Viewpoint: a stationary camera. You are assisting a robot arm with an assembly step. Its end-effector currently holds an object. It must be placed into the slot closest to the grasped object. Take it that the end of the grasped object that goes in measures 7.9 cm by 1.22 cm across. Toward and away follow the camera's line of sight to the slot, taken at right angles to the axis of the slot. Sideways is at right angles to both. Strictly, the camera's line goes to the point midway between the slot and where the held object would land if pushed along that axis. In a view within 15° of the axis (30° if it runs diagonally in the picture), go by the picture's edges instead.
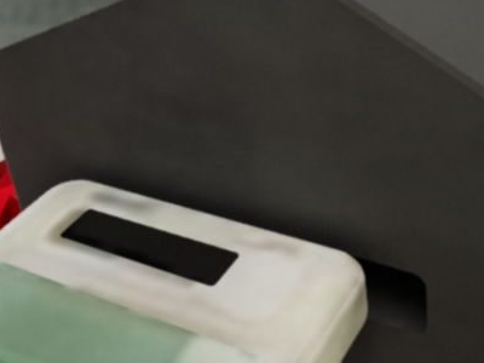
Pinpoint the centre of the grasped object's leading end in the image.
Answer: (208, 230)

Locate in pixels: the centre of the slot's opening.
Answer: (242, 251)

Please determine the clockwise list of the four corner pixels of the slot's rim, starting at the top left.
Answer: (88, 180), (426, 276), (427, 337), (102, 233)

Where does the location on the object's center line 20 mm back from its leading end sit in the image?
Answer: (154, 290)

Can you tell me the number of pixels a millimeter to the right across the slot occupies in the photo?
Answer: 4.6

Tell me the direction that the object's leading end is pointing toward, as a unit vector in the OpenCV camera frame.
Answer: [0.52, -0.46, 0.72]

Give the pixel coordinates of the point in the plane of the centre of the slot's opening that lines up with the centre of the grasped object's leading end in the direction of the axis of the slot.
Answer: (215, 222)

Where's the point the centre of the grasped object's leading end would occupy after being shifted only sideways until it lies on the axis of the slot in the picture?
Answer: (236, 260)

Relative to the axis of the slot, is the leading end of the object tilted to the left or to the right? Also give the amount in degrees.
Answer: 1° right

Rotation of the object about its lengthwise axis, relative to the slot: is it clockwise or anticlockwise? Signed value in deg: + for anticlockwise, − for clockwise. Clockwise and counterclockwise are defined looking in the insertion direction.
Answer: 1

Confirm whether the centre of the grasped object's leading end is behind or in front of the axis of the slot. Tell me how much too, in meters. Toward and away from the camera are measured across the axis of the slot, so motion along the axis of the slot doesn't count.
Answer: 0.0017 m in front

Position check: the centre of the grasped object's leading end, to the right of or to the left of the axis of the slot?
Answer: Left

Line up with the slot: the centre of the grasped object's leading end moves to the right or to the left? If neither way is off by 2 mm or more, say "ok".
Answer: Right

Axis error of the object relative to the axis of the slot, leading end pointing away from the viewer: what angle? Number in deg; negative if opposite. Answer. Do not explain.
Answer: 0
